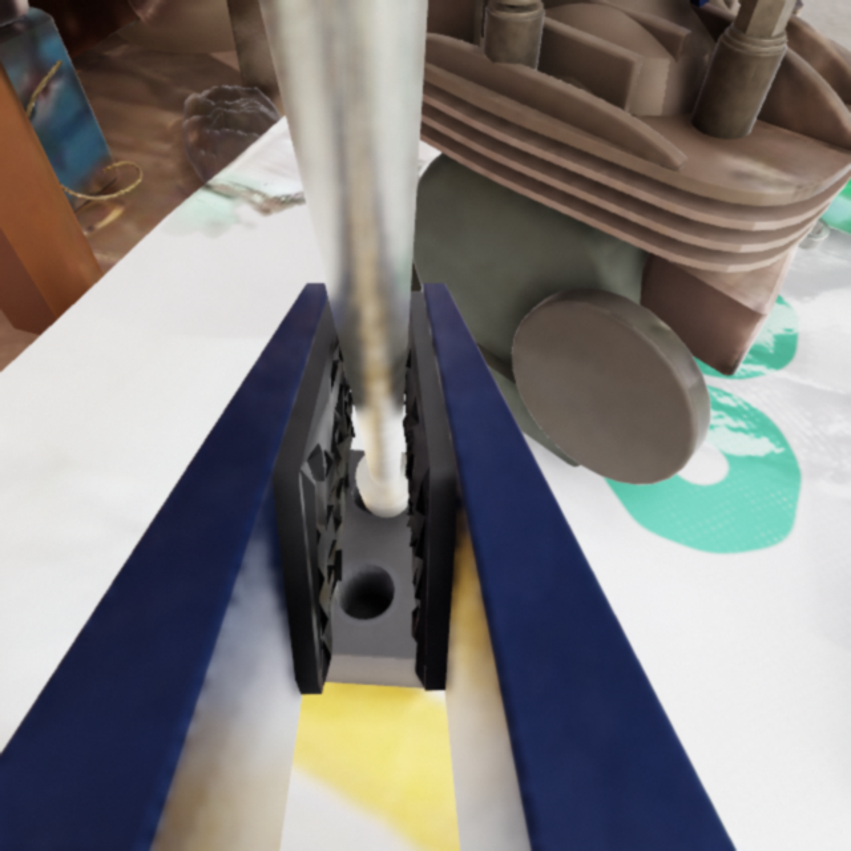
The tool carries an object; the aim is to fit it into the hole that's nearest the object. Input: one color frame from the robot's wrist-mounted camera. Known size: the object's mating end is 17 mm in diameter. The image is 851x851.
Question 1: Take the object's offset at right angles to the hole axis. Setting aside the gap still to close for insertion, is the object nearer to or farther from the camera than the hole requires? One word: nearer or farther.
nearer
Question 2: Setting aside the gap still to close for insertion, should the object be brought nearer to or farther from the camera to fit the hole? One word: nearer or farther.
farther
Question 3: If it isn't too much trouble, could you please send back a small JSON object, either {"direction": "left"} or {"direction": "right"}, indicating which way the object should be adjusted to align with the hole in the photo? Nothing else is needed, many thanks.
{"direction": "left"}
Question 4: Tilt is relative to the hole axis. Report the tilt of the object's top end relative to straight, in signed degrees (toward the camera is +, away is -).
+22°
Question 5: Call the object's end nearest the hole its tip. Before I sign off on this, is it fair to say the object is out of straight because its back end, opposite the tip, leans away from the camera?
No
